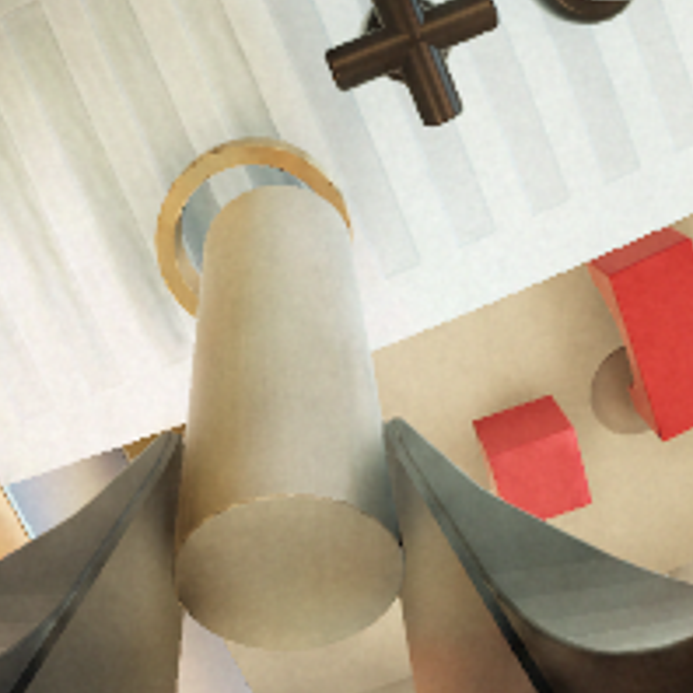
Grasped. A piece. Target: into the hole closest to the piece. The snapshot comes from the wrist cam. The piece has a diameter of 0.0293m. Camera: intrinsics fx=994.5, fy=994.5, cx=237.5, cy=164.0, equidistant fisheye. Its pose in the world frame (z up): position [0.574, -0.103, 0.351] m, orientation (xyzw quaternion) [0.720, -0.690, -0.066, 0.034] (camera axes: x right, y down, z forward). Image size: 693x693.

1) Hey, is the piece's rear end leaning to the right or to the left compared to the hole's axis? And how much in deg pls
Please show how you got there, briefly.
Leading end at (277, 251)
50 mm back along its center line: (283, 401)
If it were straight, that would be at (275, 326)
The difference has a component of 9.1 px to the right
At about 6.56 px/mm, that's 9.1 / 6.56 = 1.4 mm
Its rear end leans asin(1.4 / 50) = 2° that way, so its leading end points to the left
So: 2 deg right
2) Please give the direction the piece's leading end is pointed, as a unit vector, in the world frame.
[0.26, 0.04, -0.97]
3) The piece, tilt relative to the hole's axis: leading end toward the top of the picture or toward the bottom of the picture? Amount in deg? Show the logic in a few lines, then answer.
Leading end at (277, 251)
50 mm back along its center line: (283, 401)
If it were straight, that would be at (275, 326)
The difference has a component of 79.0 px toward the bottom of the picture
At about 6.14 px/mm, that's 79.0 / 6.14 = 12.9 mm
Its rear end leans asin(12.9 / 50) = 15° that way, so its leading end points toward the top of the picture
So: 15 deg up
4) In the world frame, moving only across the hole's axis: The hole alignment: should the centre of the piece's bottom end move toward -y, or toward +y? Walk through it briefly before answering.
Move to the right ≈ -4.9 mm, along [0.04, -1.00, 0.00]
Move toward the bottom of the picture ≈ -0.4 mm, along [-1.00, -0.04, 0.00]
y: -4.9 × -1.0 + -0.4 × -0.04 = 4.9 mm
So: +y
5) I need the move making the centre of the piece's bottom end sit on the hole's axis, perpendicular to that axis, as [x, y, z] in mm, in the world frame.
[0.2, 4.9, 0.0]
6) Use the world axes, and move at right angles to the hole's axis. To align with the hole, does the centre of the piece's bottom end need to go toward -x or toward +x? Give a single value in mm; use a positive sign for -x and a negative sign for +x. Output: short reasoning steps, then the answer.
Move to the right ≈ -4.9 mm, along [0.04, -1.00, 0.00]
Move toward the bottom of the picture ≈ -0.4 mm, along [-1.00, -0.04, 0.00]
x: -4.9 × 0.04 + -0.4 × -1.0 = 0.2 mm
So: -0.2
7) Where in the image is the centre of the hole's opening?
(253, 243)
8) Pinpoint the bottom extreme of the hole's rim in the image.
(253, 320)
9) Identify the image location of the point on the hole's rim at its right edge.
(334, 244)
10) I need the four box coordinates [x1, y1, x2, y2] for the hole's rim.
[174, 165, 333, 320]
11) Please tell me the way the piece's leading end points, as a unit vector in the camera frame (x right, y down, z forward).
[0.02, -0.39, 0.92]
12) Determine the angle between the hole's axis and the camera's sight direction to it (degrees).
13
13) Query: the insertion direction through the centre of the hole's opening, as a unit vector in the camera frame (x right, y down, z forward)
[0.05, -0.14, 0.99]
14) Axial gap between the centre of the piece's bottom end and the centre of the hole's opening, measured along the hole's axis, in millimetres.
Can't tell exactly when looking along the axis: roughly 0 to 18 mm. A look from the side would settle it.
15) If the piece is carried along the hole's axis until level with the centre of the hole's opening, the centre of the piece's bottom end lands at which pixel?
(277, 246)
